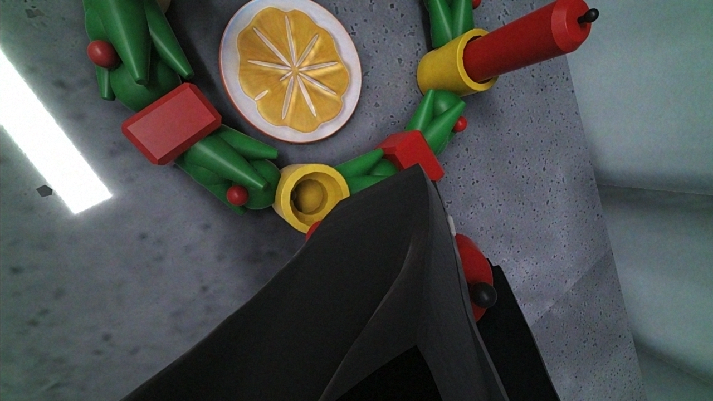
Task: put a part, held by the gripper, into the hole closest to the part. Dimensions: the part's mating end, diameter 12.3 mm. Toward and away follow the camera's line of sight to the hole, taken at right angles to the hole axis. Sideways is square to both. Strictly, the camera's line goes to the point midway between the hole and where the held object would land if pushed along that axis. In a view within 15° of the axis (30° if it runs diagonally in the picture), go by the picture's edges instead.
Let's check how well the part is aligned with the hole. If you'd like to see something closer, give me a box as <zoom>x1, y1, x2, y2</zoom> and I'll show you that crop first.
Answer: <zoom>190, 110, 420, 340</zoom>
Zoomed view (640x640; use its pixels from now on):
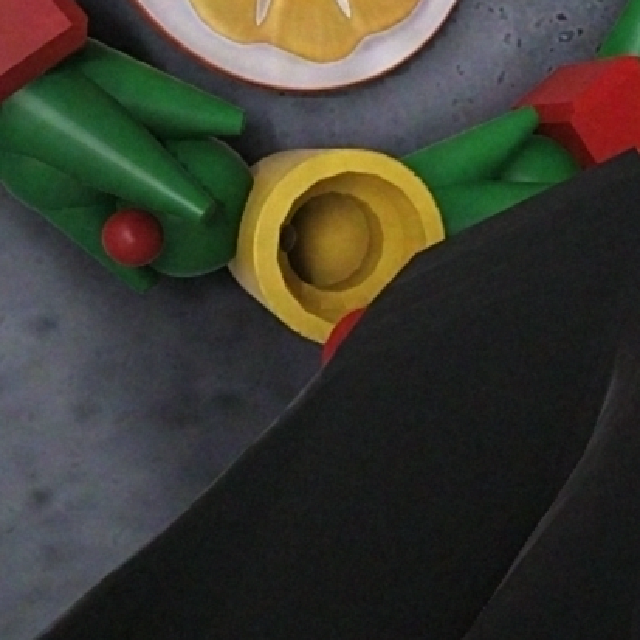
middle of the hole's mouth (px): (354, 249)
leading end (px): (368, 357)
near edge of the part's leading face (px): (324, 334)
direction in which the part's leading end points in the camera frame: [-0.45, -0.02, 0.89]
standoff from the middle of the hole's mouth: 5.4 mm
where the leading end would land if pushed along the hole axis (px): (355, 347)

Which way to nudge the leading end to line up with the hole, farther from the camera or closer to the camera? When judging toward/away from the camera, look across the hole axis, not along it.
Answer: closer

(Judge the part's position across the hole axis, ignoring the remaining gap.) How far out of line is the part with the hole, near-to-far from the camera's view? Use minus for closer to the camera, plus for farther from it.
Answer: +6.2 mm

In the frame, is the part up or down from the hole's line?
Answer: It's down from the line in the frame.
